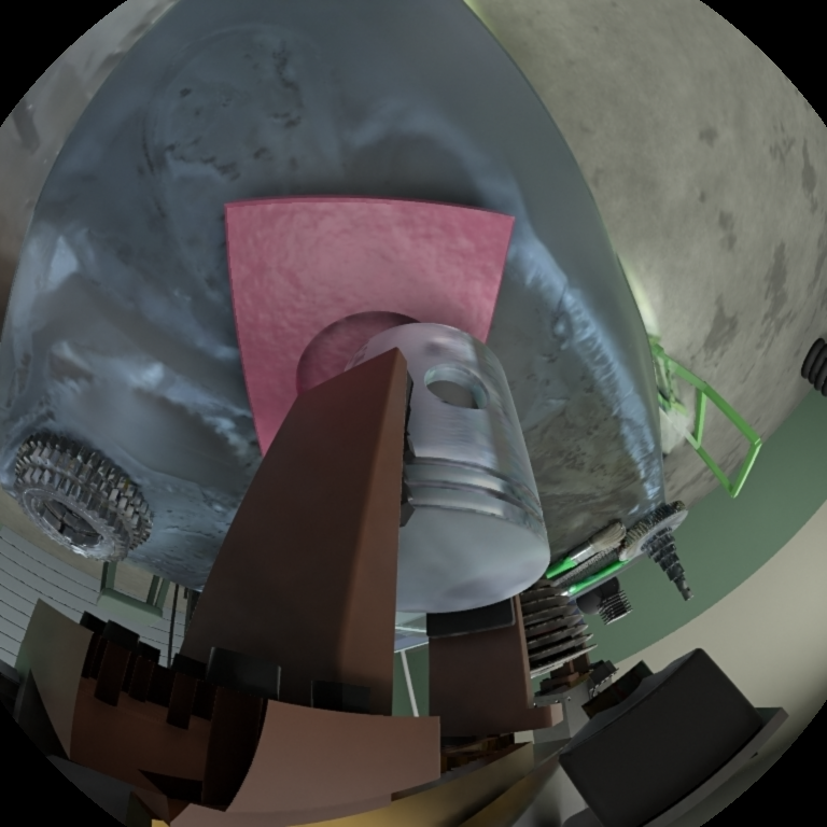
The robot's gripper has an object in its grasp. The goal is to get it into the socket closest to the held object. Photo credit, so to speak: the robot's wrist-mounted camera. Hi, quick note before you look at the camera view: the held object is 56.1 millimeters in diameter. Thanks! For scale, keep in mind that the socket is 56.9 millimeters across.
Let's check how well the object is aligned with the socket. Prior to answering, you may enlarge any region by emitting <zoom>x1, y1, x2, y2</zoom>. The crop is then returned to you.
<zoom>190, 250, 670, 730</zoom>
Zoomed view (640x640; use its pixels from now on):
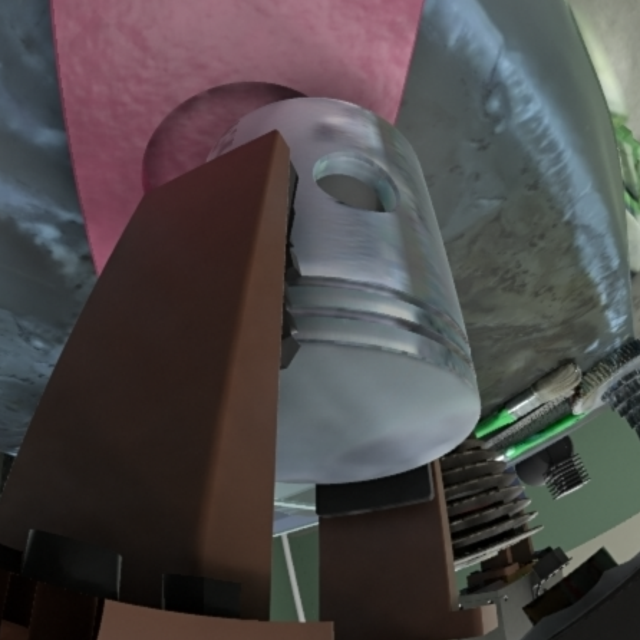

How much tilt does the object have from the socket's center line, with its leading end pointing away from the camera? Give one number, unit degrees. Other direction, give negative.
3

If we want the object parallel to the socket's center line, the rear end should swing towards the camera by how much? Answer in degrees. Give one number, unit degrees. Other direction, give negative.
-3

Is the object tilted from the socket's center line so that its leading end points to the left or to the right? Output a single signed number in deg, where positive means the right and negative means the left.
13

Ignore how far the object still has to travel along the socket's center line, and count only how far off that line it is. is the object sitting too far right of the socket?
yes

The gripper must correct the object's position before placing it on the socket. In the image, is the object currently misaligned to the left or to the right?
To the right

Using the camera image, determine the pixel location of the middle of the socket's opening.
(246, 178)

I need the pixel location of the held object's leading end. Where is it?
(312, 199)

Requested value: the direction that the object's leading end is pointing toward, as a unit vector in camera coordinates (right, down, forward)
[0.04, -0.65, 0.76]

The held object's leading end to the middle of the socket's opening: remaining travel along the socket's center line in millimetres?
13.9 mm

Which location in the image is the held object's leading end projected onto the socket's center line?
(252, 210)

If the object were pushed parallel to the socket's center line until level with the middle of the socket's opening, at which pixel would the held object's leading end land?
(301, 168)
